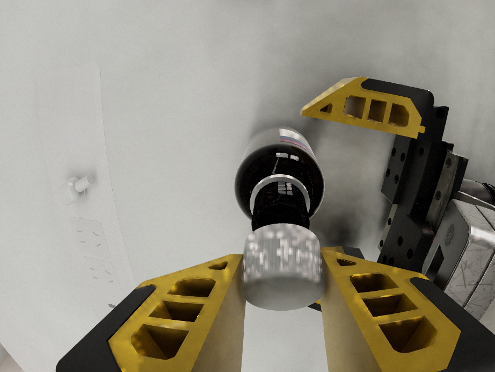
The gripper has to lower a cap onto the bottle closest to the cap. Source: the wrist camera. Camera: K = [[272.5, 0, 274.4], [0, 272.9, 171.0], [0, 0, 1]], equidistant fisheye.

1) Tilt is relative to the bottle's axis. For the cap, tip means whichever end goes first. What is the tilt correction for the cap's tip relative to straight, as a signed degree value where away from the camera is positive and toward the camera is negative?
+18°
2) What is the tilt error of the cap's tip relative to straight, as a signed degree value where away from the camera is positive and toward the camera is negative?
-18°
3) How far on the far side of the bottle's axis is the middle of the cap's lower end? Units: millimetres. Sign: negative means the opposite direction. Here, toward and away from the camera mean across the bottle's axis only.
2.8
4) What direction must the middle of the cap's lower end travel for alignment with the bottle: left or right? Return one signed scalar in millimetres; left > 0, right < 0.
0.2
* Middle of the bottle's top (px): (280, 224)
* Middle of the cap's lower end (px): (281, 248)
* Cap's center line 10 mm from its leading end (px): (282, 271)
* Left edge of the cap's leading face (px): (244, 248)
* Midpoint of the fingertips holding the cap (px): (282, 264)
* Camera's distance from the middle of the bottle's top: 10.9 cm
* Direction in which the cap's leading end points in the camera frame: [0.00, -0.60, 0.80]
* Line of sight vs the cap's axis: 53°
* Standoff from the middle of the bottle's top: 12.1 mm
